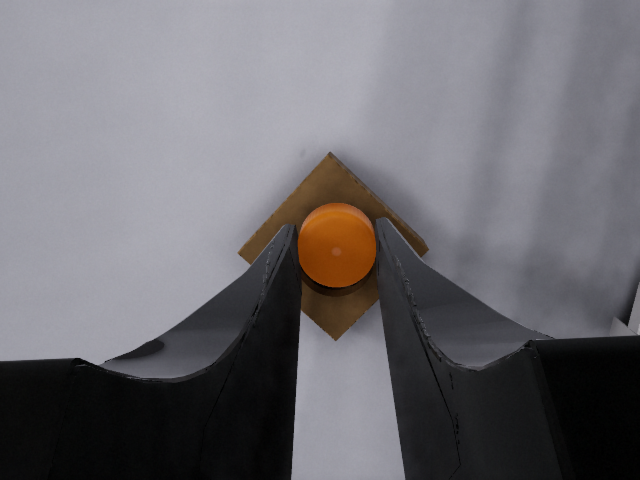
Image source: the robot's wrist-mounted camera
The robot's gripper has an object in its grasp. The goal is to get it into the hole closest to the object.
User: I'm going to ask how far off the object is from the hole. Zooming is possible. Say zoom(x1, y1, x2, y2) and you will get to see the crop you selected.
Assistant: zoom(200, 110, 420, 330)
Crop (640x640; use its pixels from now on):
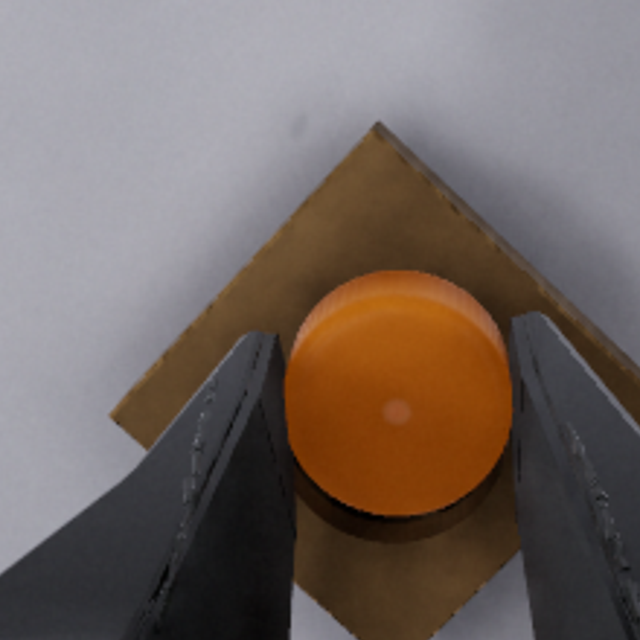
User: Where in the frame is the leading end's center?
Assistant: (399,377)
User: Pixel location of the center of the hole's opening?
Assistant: (392,432)
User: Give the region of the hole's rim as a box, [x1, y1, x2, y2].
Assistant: [276, 318, 508, 543]
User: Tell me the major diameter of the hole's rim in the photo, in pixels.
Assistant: 232 px
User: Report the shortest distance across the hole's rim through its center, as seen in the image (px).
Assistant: 223 px
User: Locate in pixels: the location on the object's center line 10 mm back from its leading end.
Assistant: (396,408)
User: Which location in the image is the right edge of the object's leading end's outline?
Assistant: (509,378)
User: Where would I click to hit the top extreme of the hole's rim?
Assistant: (392,318)
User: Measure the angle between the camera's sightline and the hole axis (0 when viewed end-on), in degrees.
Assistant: 14°
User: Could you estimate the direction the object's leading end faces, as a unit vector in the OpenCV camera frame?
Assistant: [0.05, -0.28, 0.96]
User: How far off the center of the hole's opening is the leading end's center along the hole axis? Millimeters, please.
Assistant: Hard to tell from nearly end-on: roughly 0 to 9 mm. A side view would settle it.
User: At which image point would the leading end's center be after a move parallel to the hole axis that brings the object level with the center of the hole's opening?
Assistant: (400,367)
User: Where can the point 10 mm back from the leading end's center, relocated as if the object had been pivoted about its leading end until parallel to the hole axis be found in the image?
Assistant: (396,401)
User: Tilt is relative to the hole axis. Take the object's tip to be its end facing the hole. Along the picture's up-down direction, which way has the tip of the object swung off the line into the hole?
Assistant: Upward
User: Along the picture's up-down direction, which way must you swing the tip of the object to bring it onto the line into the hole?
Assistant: Downward
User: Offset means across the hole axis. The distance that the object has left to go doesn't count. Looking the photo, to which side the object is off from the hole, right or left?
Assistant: Right
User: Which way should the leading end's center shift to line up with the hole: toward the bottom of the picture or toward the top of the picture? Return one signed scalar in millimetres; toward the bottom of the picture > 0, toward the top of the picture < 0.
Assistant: 7
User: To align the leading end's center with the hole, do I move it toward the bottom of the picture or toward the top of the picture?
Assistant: Down
